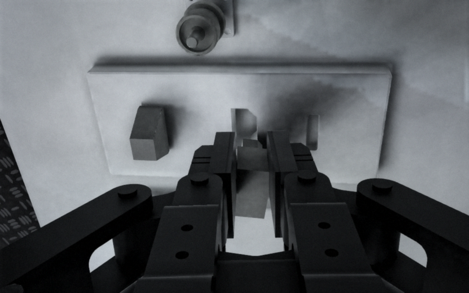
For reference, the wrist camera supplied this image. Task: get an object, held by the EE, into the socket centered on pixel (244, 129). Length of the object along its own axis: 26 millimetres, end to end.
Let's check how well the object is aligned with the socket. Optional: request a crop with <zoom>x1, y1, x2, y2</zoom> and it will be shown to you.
<zoom>150, 90, 310, 250</zoom>
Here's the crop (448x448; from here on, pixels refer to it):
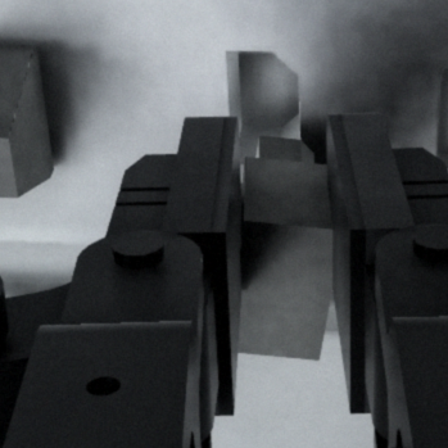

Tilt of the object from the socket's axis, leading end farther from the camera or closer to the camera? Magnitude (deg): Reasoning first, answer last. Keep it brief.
If it were straight, the object would be seen about 34° from end-on
It's seen about 32° from end-on
Its rear end leans 34 - 32 = 2° closer to the camera, so its leading end points farther from the camera
Answer: Farther, 2 degrees

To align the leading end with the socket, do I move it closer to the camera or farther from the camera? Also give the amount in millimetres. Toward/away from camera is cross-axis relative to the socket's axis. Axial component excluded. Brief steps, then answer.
Leading end at (280,187), socket at (264,110)
Gap along the axis ≈ 3.1 mm
Pushed straight in, it lands at (282,175)
Its miss has a component of 61.2 px farther from the camera
Scale that way ≈ 5.8 px/mm
Offset = 61.2 / 5.8 = 10.6 mm
Answer: Closer, 10.6 mm

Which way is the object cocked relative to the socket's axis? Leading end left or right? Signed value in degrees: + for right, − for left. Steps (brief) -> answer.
Leading end at (280,187)
20 mm back along its center line: (282,266)
If it were straight, that would be at (265,269)
The difference has a component of 15.7 px right
At about 7.54 px/mm, that's 15.7 / 7.54 = 2.1 mm
Its rear end leans asin(2.1 / 20) = 6° that way, so its leading end points left
Answer: -6

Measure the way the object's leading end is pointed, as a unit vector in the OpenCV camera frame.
[0.02, -0.51, 0.86]

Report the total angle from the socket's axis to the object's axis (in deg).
7 degrees
